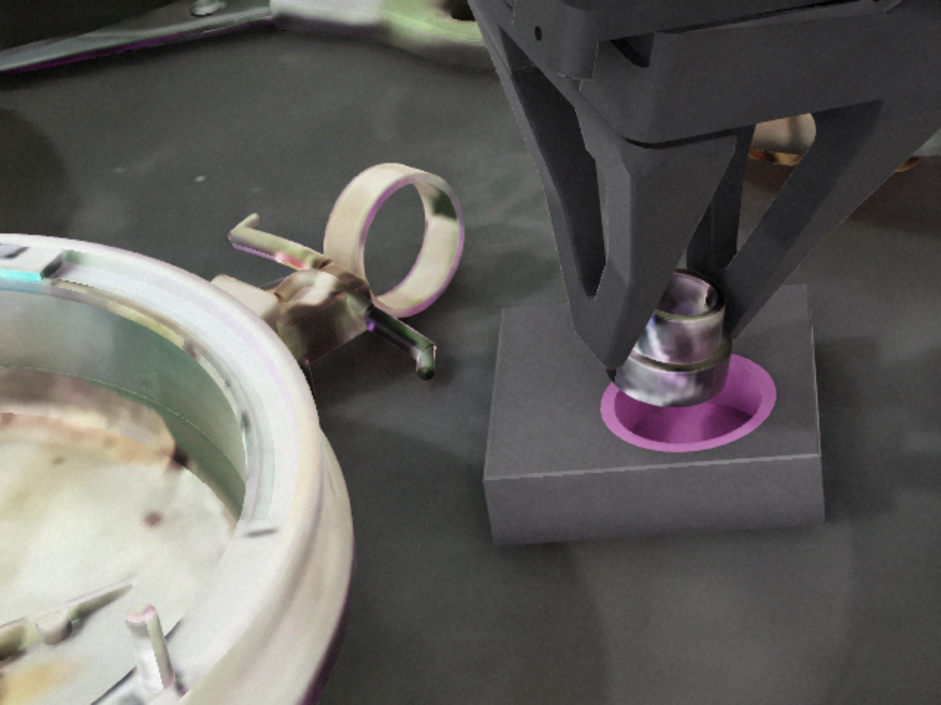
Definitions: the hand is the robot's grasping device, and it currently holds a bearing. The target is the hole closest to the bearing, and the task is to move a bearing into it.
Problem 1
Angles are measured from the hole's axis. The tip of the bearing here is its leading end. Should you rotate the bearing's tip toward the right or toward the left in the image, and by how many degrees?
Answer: Toward the right, 13°
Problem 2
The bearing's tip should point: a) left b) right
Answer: b
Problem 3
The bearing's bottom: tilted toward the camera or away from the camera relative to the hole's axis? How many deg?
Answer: 2° away
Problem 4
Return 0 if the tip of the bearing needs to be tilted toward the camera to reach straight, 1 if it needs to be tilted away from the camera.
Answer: 0
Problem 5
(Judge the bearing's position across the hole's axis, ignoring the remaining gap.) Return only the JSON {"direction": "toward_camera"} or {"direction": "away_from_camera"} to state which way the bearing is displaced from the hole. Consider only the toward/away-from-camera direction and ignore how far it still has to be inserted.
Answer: {"direction": "away_from_camera"}
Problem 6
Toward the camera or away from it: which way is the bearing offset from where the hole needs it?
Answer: Away
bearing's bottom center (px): (665,371)
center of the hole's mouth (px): (688,399)
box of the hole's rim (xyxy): [614, 357, 762, 443]
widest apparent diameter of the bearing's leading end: 124 px
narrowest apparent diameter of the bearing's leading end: 72 px
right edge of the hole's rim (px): (762,390)
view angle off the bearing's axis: 54°
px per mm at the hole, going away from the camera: 2.9
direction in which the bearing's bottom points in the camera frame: [-0.09, 0.81, 0.58]
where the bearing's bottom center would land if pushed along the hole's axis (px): (668,396)
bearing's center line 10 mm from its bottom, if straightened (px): (660,329)
